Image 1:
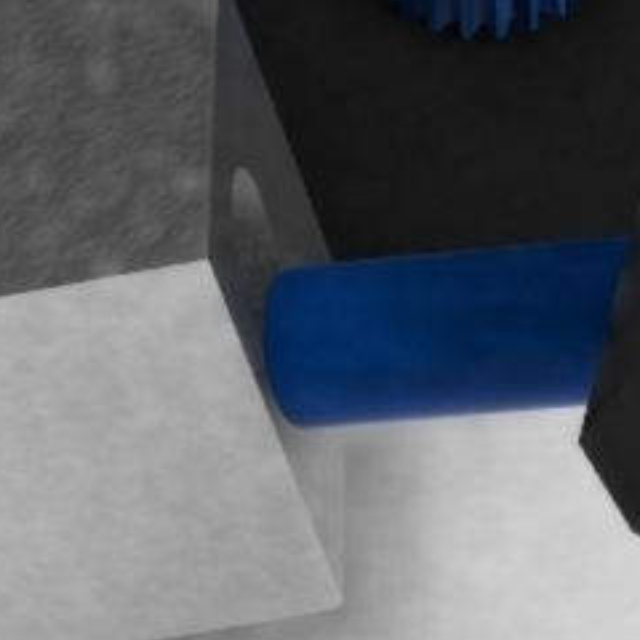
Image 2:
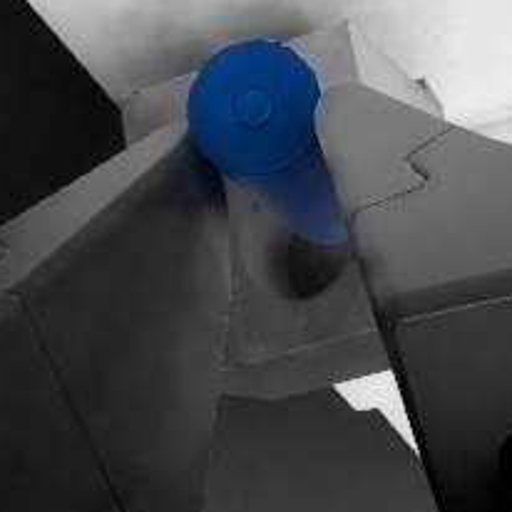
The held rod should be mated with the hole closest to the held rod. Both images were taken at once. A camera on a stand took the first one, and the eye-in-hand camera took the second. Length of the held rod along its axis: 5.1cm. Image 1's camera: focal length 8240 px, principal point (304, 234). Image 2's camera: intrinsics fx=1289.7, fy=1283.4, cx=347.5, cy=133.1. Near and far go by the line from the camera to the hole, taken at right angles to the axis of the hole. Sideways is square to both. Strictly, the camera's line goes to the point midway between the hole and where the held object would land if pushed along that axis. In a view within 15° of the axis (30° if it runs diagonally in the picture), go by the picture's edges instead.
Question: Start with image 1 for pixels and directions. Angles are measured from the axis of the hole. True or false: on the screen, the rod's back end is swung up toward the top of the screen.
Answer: False
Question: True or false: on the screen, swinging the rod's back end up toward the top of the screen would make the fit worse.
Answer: False
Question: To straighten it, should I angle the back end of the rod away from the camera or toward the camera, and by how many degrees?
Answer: Away from the camera, 11 degrees
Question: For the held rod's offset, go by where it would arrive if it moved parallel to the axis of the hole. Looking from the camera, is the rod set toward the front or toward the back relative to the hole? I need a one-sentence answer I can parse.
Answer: It is set toward the front.
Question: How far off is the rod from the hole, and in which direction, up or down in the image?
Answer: 7.7 mm down
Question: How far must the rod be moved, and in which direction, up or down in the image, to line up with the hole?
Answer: 7.7 mm up
